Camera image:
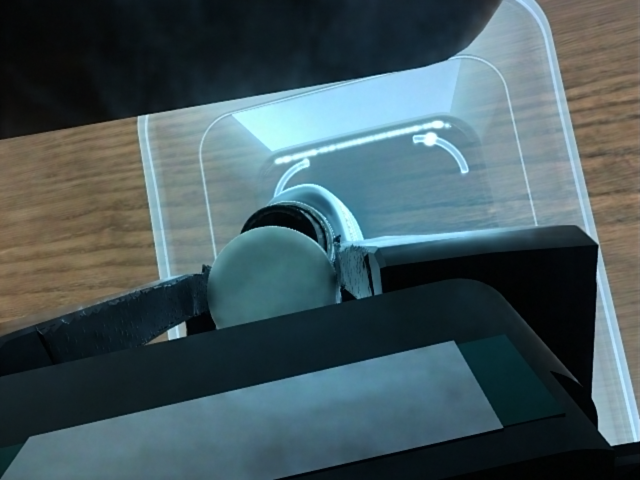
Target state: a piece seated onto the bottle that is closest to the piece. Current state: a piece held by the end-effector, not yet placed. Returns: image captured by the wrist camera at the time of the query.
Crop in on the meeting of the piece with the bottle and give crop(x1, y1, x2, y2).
crop(140, 120, 430, 410)
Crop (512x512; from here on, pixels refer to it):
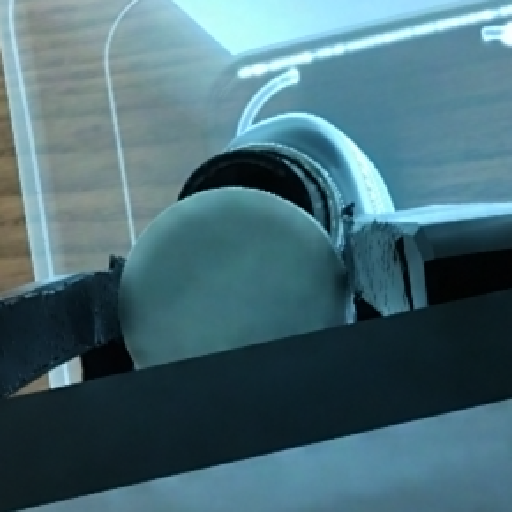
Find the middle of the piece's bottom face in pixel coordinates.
(245, 297)
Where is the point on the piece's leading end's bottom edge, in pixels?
(244, 402)
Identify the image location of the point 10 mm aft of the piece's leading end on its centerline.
(236, 300)
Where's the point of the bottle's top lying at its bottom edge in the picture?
(241, 295)
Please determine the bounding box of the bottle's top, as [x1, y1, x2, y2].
[172, 148, 313, 295]
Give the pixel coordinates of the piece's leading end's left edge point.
(141, 296)
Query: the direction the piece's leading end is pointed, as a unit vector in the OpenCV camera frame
[0.03, 0.06, 1.00]
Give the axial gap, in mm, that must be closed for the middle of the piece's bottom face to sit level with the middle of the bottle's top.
19 mm
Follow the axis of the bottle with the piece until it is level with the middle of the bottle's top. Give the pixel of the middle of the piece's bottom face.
(276, 290)
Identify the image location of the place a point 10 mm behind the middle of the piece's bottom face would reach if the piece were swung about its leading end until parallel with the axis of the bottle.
(224, 301)
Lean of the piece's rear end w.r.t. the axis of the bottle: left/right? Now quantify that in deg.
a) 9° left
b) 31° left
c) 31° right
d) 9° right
d
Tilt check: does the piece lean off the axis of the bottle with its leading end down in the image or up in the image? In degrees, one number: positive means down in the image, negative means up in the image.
1
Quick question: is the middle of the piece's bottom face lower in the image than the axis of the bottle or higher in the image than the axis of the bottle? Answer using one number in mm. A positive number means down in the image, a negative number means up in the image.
11
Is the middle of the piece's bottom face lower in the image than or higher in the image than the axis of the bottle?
lower
